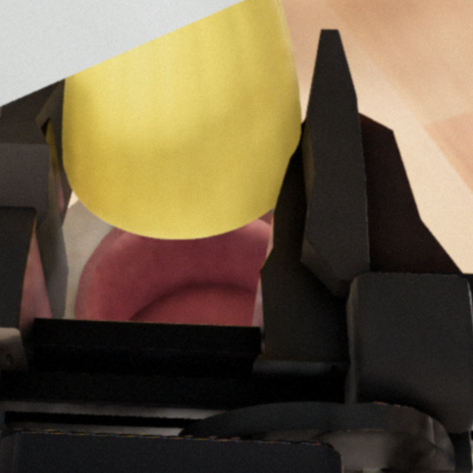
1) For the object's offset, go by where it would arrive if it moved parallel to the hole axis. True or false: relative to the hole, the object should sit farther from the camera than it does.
False

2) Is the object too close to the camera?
No.

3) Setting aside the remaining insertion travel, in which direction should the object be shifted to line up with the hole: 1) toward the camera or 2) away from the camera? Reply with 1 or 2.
1

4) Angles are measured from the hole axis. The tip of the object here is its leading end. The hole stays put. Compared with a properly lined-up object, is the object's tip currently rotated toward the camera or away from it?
The tip is rotated 10° toward the camera.
